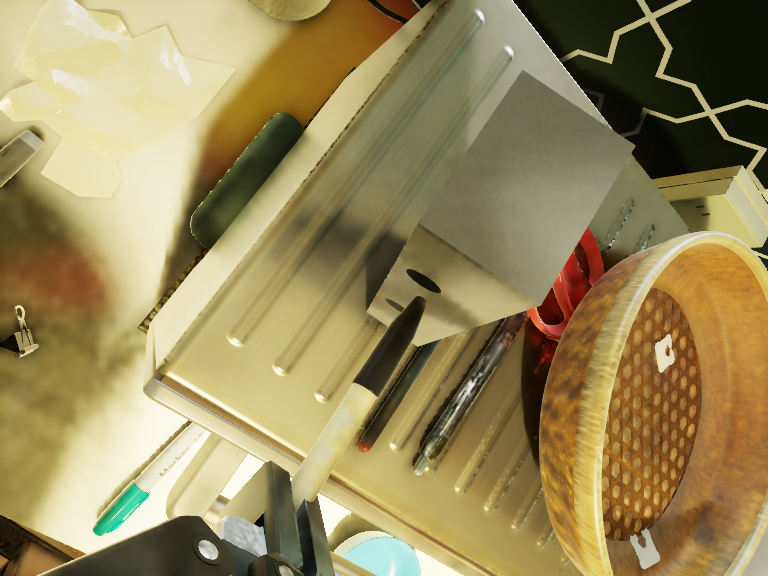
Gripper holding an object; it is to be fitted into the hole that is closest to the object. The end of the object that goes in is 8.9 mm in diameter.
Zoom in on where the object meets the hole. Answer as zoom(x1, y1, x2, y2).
zoom(350, 240, 500, 390)
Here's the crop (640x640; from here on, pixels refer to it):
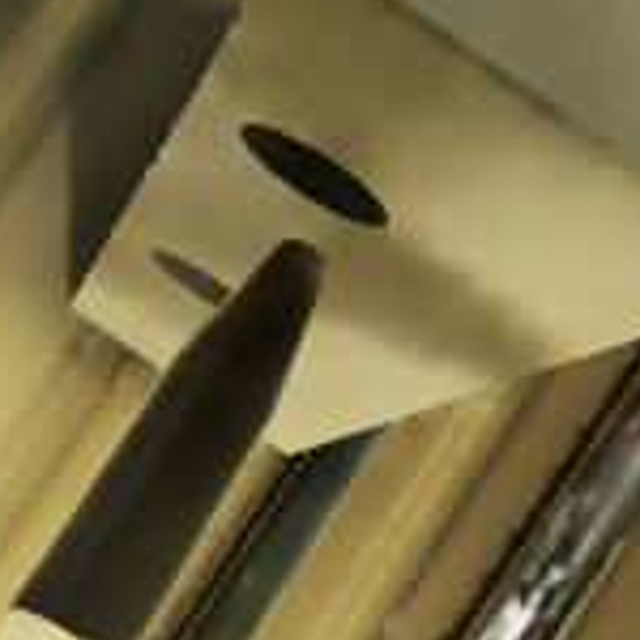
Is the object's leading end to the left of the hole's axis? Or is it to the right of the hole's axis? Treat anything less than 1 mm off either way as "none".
right
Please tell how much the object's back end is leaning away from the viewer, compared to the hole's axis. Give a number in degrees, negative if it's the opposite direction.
-10
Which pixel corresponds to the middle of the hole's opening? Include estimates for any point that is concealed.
[313, 176]
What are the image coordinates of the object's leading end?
[306, 253]
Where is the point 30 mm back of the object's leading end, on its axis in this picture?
[93, 594]
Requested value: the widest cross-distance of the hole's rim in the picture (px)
175 px
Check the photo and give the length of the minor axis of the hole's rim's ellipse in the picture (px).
45 px
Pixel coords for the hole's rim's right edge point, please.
[387, 224]
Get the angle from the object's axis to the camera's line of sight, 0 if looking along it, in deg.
67 degrees
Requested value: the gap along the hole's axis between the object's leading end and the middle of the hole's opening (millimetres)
5.1 mm
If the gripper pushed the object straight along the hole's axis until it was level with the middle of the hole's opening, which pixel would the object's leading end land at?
[343, 197]
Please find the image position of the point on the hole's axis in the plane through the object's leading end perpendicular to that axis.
[276, 231]
